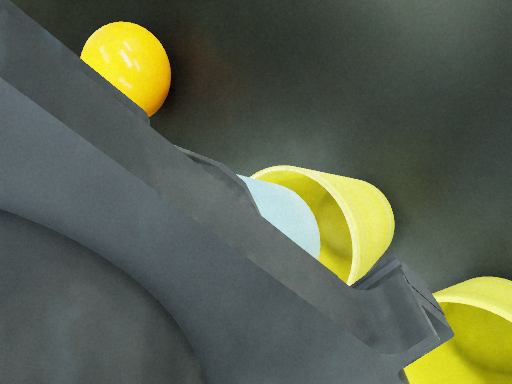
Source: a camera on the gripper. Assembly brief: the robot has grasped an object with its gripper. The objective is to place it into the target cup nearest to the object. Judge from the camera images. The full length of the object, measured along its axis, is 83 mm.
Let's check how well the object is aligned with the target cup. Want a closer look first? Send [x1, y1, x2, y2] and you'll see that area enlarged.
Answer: [150, 80, 440, 370]
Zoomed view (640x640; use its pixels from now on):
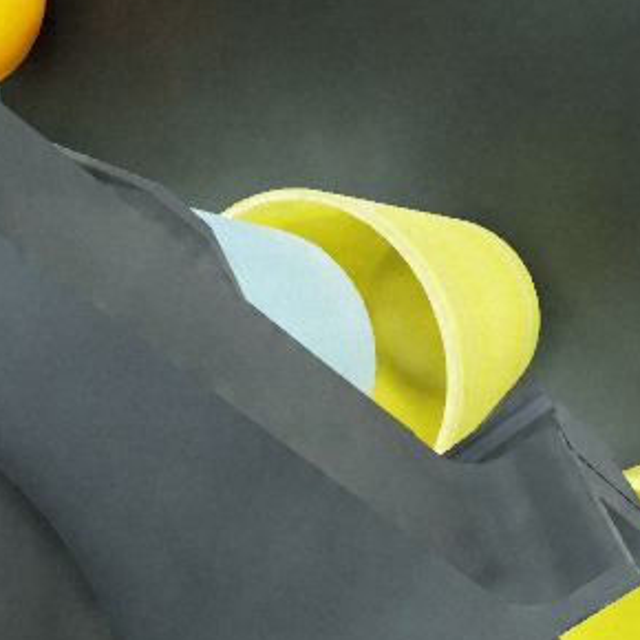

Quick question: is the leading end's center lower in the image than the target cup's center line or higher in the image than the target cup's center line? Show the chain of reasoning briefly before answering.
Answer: Leading end at (265, 350), target cup at (296, 362)
Gap along the axis ≈ 5.3 mm
Pushed straight in, it lands at (278, 346)
Its miss has a component of 19.7 px toward the top of the picture
Scale that way ≈ 4.43 px/mm
Offset = 19.7 / 4.43 = 4.4 mm
So: higher

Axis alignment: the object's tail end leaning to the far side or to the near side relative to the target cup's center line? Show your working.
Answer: Leading end at (265, 350)
10 mm back along its center line: (242, 357)
If it were straight, that would be at (239, 358)
The difference has a component of 3.0 px to the near side
At about 3.67 px/mm, that's 3.0 / 3.67 = 0.8 mm
Its tail end leans asin(0.8 / 10) = 5° that way, so its leading end points to the far side
So: near side

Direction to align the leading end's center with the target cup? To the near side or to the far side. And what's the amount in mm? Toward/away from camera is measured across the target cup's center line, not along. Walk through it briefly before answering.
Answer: Leading end at (265, 350), target cup at (296, 362)
Gap along the axis ≈ 5.3 mm
Pushed straight in, it lands at (278, 346)
Its miss has a component of 11.8 px to the far side
Scale that way ≈ 3.61 px/mm
Offset = 11.8 / 3.61 = 3.3 mm
So: near side, 3.3 mm
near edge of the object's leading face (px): (372, 316)
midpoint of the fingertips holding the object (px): (158, 227)
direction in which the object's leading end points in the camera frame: [0.53, -0.05, 0.85]
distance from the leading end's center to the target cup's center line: 5.5 mm
